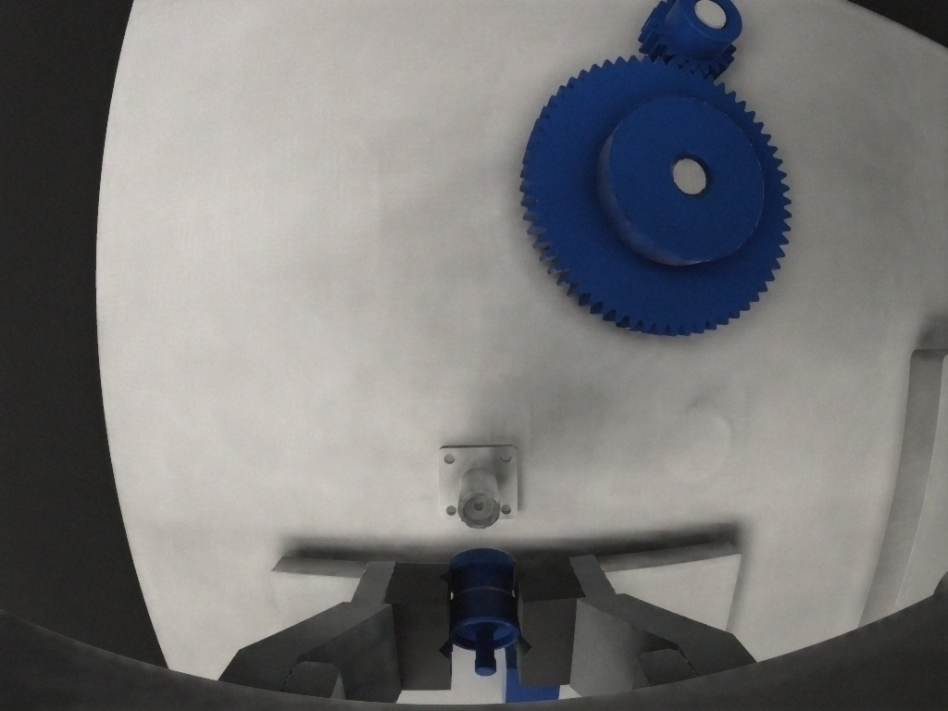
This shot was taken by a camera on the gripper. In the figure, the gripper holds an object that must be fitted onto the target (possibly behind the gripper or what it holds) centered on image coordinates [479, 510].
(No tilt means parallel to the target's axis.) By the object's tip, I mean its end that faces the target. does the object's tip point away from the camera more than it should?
no

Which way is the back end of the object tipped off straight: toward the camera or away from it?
The back end is tipped away from the camera.

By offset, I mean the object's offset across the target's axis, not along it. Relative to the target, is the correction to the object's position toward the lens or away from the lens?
Toward the lens
